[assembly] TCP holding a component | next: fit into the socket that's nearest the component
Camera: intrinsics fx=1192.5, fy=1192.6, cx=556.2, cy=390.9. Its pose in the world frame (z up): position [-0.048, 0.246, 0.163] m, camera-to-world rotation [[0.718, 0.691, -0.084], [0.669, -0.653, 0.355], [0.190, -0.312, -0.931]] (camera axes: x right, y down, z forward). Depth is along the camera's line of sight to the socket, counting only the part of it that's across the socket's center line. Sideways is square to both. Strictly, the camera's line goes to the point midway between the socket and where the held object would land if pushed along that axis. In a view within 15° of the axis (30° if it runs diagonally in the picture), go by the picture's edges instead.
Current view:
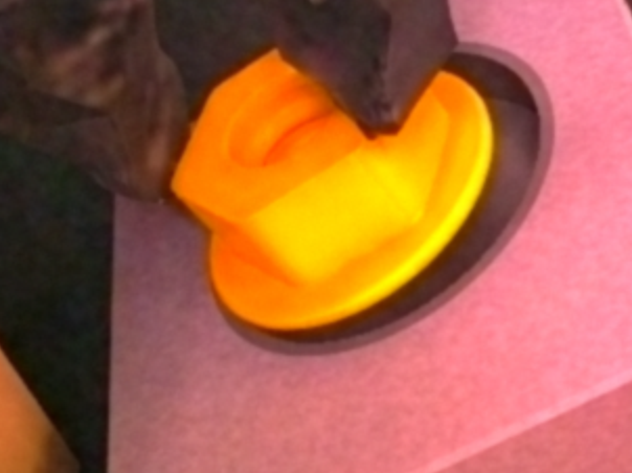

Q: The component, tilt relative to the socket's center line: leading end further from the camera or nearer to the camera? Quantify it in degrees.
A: Nearer, 2°

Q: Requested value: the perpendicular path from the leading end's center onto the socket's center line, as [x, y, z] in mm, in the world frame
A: [-2.4, 3.3, -0.9]

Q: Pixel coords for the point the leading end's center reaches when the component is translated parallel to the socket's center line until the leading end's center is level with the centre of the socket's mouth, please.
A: (368, 218)

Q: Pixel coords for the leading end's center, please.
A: (352, 199)

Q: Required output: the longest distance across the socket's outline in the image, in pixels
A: 368 px

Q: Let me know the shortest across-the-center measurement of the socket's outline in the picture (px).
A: 223 px

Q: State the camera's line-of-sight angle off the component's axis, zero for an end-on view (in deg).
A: 56°

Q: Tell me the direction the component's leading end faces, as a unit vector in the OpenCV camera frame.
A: [0.42, 0.52, 0.74]

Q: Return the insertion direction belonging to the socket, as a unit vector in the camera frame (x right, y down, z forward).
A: [0.41, 0.51, 0.76]

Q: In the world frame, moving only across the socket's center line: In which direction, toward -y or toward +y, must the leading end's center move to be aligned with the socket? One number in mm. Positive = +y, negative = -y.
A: +3.3

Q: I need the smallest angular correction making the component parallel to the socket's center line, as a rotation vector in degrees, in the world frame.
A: [0, 1, 0]

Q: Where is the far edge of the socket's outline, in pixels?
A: (308, 112)

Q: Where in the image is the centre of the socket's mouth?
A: (374, 188)

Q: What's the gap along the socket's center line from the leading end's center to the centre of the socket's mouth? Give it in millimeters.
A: 3.2 mm

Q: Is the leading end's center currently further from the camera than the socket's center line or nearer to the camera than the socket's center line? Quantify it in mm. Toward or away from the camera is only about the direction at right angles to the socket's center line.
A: Nearer, 3.3 mm

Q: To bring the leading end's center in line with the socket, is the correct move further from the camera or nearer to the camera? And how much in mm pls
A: Further, 3.3 mm

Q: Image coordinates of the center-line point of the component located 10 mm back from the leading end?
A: (297, 134)
